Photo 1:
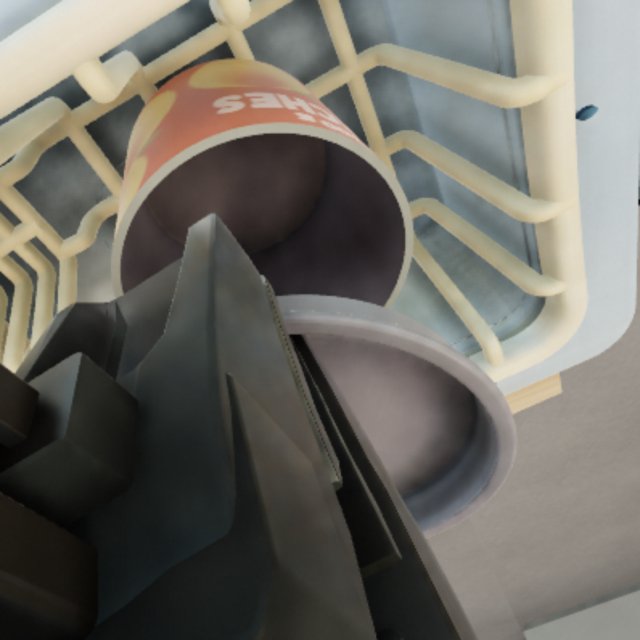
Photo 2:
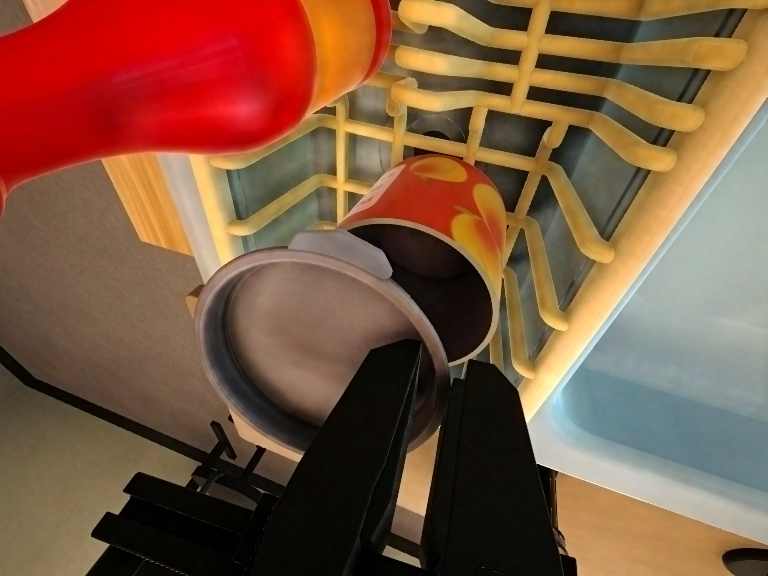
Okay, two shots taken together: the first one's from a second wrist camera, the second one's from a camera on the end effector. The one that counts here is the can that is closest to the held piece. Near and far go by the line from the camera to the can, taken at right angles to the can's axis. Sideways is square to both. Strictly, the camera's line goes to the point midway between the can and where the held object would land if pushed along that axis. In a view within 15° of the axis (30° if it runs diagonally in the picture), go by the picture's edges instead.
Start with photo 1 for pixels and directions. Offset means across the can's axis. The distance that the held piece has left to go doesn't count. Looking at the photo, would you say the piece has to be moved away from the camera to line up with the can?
No
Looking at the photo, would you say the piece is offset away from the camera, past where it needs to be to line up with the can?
Yes
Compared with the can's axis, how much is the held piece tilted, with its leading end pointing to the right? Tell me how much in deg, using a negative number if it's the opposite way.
14
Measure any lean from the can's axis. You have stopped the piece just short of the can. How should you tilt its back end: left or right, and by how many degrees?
Right, 14°
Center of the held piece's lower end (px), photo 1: [303, 423]
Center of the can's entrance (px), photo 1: [268, 275]
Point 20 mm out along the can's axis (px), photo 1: [288, 338]
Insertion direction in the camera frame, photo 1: [-0.17, -0.60, 0.78]
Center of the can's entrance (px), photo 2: [397, 304]
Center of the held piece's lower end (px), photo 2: [326, 353]
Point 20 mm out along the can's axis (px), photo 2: [377, 349]
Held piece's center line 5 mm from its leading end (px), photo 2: [319, 365]
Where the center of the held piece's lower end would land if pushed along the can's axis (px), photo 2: [366, 285]
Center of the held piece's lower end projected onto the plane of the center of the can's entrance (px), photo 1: [271, 318]
